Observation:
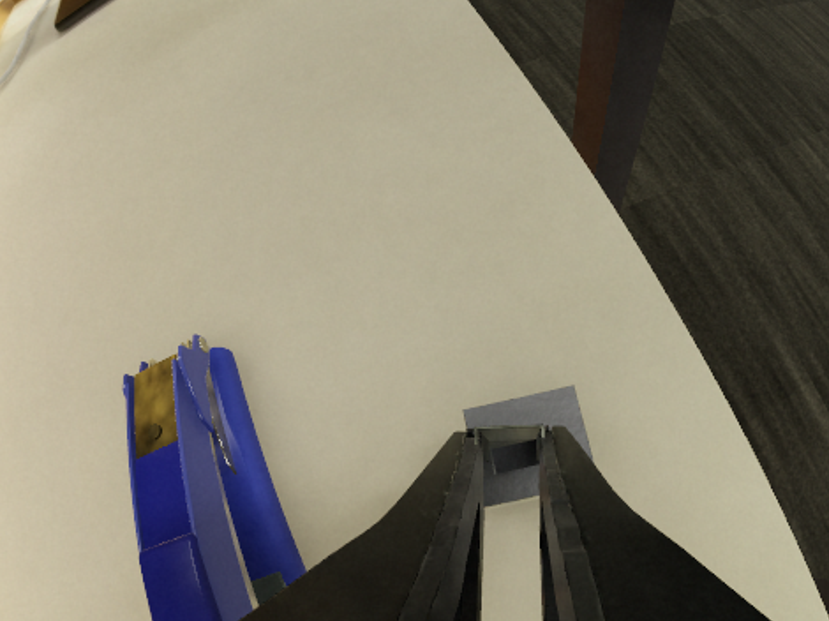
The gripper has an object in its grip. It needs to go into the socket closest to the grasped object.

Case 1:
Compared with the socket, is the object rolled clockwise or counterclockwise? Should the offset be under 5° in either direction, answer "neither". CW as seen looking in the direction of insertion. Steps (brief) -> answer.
Across its leading end, its midline runs from (487, 450) to (538, 448)
Matched to the socket, that would run from (487, 454) to (537, 443)
So it's rolled about 11° clockwise
Final answer: clockwise
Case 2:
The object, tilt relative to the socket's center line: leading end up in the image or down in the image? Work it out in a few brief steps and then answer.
Leading end at (512, 449)
30 mm back along its center line: (509, 442)
If it were straight, that would be at (510, 429)
The difference has a component of 13.2 px down in the image
At about 5.41 px/mm, that's 13.2 / 5.41 = 2.4 mm
Its tail end leans asin(2.4 / 30) = 5° that way, so its leading end points up in the image
Final answer: up
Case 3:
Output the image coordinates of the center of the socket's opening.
(521, 449)
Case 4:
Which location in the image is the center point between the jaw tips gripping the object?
(511, 454)
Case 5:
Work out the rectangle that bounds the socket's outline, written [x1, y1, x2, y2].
[486, 425, 557, 474]
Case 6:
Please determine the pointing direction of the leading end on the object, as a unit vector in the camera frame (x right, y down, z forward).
[0.05, 0.29, 0.96]
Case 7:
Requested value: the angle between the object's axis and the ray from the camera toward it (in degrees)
3
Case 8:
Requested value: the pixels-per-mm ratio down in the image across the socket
4.0
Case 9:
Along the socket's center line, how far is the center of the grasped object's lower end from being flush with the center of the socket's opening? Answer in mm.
Unclear when looking along the axis: about 0 to 8 mm. A side view would settle it.
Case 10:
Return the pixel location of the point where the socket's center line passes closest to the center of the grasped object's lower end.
(521, 447)
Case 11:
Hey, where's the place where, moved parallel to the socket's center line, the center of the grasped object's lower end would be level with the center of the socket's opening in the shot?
(513, 451)
